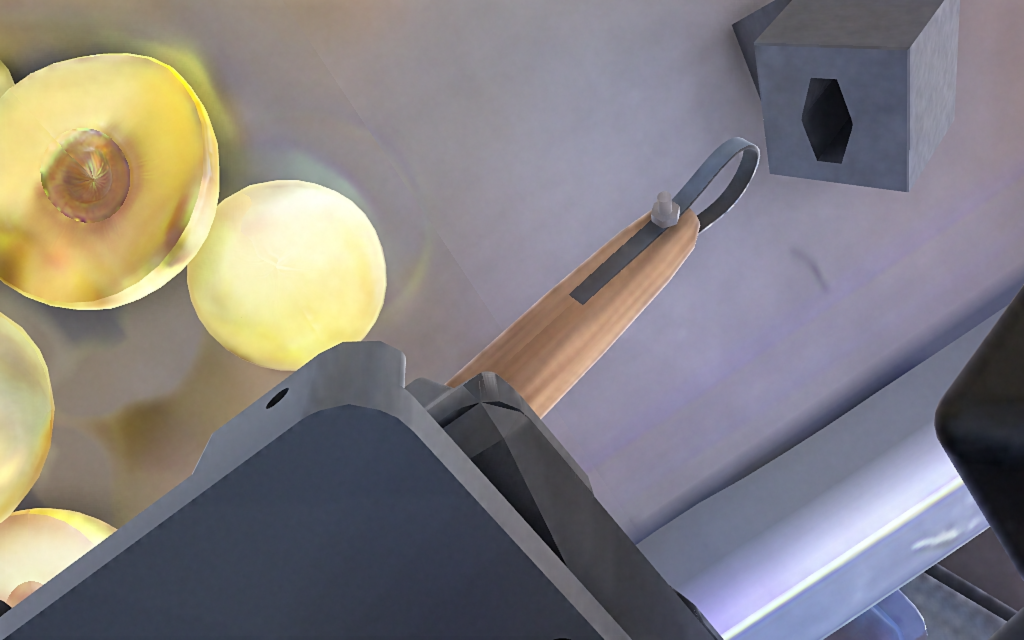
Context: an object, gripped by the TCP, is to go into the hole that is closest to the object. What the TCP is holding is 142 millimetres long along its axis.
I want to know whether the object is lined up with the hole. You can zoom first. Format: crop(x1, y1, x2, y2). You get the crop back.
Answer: crop(540, 0, 950, 410)
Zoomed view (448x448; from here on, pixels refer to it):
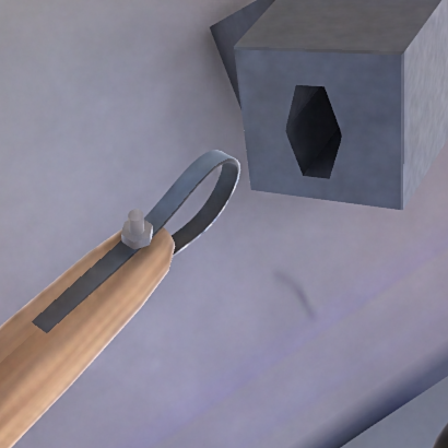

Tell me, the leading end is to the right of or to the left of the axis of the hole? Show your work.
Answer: Leading end at [232, 165], hole at [313, 133]
Gap along the axis ≈ 21.7 mm
Pushed straight in, it lands at [277, 111]
Its miss has a component of 42.3 px to the left
Scale that way ≈ 4.54 px/mm
Offset = 42.3 / 4.54 = 9.3 mm
So: Left

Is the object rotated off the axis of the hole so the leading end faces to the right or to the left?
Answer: Right

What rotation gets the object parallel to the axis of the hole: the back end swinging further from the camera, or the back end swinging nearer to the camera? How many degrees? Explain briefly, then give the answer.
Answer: If it were straight, the object would be seen about 43° from end-on
It's seen about 57° from end-on
Its back end leans 57 - 43 = 14° further from the camera, so its leading end points nearer to the camera
So: Nearer, 14°

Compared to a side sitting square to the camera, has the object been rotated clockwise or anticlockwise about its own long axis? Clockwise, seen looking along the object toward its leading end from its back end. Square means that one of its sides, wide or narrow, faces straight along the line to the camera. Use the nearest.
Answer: Anticlockwise

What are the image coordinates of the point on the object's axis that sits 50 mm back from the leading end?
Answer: [71, 321]

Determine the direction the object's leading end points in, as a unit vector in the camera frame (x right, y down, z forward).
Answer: [0.71, -0.67, 0.23]

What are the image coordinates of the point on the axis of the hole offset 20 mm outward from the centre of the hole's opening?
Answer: [274, 185]

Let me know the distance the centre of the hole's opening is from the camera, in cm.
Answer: 21.9 cm

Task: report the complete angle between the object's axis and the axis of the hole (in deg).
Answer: 15°
